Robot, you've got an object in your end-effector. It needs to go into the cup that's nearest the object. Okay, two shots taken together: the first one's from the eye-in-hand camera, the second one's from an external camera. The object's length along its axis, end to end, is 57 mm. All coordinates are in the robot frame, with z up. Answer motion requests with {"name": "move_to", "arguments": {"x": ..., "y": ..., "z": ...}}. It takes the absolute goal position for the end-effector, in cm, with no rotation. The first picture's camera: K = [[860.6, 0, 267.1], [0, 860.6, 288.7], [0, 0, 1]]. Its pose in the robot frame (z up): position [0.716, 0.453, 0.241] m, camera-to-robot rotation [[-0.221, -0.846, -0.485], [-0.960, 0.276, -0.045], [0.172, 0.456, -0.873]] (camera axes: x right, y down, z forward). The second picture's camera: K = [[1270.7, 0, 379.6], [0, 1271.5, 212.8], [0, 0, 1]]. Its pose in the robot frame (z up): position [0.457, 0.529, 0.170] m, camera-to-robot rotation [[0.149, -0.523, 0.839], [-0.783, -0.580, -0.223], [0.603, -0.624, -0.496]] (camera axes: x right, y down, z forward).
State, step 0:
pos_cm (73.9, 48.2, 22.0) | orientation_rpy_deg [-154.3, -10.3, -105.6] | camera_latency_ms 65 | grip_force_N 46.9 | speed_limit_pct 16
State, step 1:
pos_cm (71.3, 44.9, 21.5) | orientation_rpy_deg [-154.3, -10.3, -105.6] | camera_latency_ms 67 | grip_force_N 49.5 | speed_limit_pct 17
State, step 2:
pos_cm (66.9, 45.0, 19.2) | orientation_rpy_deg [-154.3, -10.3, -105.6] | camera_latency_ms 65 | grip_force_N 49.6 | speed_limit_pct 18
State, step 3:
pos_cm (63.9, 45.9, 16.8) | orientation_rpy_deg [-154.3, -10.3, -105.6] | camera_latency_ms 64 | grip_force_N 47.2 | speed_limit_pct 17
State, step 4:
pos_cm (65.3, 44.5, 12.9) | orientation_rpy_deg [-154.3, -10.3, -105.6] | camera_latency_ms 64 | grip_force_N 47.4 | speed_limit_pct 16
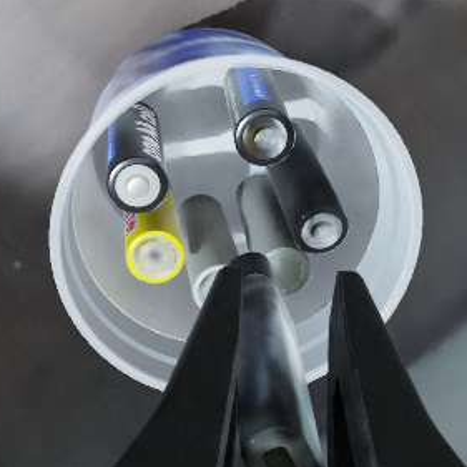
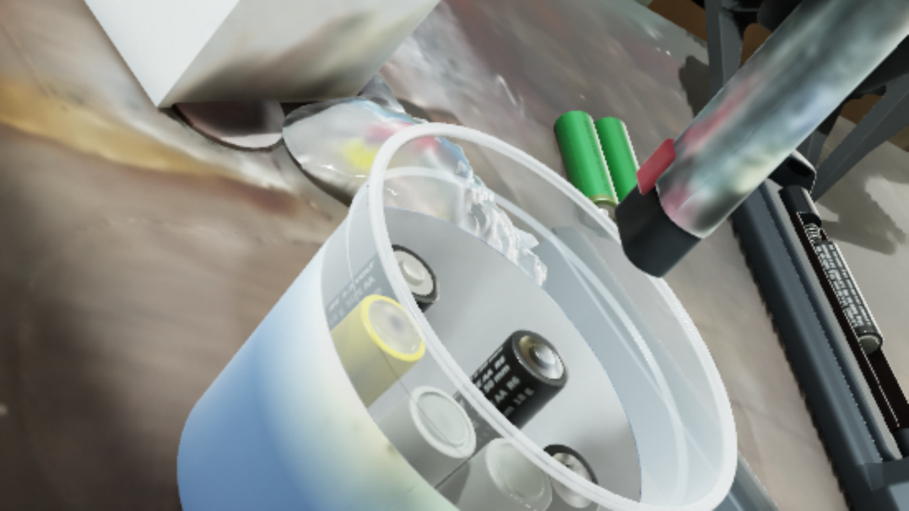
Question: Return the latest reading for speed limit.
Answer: 16%
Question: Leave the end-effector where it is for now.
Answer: {"name": "move_to", "arguments": {"x": 65.3, "y": 44.5, "z": 12.9}}
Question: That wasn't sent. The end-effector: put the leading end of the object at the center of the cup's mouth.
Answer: {"name": "move_to", "arguments": {"x": 65.4, "y": 44.5, "z": 11.1}}
